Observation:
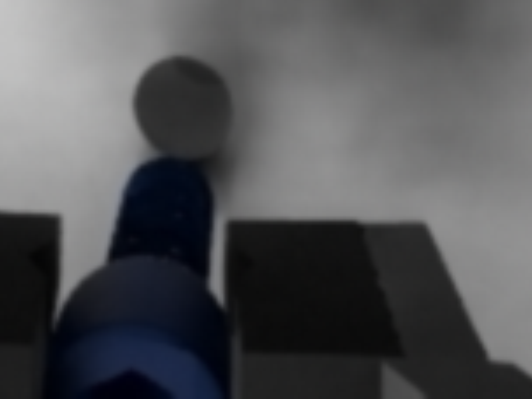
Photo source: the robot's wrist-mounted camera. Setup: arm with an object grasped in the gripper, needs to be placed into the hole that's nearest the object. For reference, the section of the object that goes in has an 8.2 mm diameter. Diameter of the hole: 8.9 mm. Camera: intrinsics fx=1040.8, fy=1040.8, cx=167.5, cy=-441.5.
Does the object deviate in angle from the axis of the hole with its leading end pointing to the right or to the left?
left

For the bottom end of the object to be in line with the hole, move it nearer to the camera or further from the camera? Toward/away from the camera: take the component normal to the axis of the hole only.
nearer

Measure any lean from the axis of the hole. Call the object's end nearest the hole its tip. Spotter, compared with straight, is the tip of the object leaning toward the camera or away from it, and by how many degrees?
Away from the camera, 6°

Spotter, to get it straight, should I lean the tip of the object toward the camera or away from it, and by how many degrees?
Toward the camera, 6°
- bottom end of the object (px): (168, 201)
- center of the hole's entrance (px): (183, 108)
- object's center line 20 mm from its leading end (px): (144, 349)
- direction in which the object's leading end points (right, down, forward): [0.08, 0.09, 0.99]
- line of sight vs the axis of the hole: 29°
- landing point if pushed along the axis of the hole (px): (171, 193)
